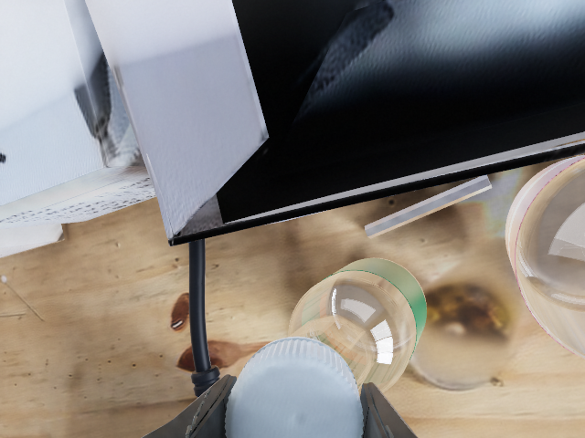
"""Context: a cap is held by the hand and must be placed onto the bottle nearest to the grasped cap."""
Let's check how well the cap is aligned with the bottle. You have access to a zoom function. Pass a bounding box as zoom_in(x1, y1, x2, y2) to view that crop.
zoom_in(210, 218, 430, 438)
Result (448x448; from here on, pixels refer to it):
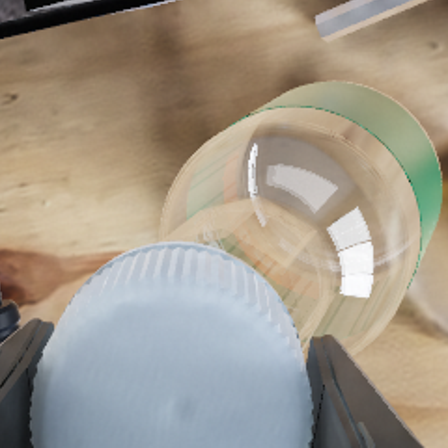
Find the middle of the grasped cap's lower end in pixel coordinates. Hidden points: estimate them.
[177, 365]
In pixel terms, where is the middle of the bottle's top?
[214, 319]
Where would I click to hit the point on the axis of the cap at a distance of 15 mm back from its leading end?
[172, 399]
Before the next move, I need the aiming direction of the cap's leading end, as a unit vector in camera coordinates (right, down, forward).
[0.04, 0.05, 1.00]
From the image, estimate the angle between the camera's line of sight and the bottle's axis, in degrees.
25
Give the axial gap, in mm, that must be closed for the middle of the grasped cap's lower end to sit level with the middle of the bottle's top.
16.6 mm
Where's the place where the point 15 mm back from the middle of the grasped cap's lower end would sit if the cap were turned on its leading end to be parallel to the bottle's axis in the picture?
[136, 412]
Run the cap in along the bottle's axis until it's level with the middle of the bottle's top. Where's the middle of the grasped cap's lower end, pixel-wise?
[213, 322]
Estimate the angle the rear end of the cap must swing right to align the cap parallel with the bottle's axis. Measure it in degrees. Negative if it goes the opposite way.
-16
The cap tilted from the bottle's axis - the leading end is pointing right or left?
left
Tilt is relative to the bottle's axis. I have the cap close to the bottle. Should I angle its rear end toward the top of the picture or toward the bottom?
Bottom
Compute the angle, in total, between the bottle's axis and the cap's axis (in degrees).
18
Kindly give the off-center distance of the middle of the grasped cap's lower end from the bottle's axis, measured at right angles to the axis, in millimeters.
0.4
